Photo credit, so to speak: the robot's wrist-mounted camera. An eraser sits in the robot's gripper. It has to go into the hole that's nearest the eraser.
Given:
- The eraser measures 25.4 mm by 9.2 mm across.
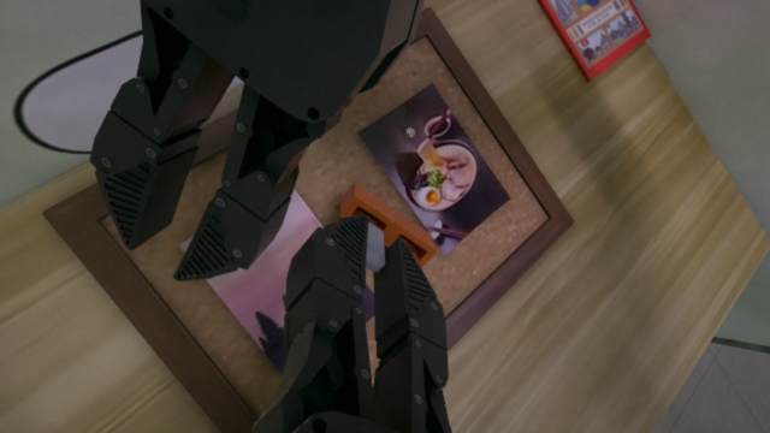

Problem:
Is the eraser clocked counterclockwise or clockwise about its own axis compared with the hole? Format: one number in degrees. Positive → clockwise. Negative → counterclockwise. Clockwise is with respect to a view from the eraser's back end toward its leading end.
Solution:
2
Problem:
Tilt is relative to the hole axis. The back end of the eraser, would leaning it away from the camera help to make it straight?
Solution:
No
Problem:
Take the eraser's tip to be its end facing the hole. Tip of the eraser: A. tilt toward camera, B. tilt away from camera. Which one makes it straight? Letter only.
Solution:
B
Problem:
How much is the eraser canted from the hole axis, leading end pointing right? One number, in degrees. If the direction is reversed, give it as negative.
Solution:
0
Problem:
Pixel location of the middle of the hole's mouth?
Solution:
(368,221)
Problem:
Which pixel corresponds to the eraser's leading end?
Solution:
(366,226)
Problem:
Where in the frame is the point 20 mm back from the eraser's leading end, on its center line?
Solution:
(366,241)
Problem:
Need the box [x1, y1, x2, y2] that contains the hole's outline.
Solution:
[349, 205, 387, 235]
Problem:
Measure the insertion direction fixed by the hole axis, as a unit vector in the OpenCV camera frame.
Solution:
[-0.06, -0.39, 0.92]
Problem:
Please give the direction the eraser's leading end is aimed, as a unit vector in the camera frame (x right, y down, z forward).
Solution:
[-0.07, -0.48, 0.87]
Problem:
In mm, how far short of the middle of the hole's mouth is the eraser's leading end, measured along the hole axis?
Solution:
9.2 mm
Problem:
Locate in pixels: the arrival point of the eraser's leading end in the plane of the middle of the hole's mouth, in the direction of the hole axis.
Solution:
(366,220)
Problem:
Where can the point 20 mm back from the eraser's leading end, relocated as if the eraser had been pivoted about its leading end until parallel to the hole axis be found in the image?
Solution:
(366,238)
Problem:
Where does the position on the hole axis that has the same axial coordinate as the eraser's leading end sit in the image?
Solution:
(369,226)
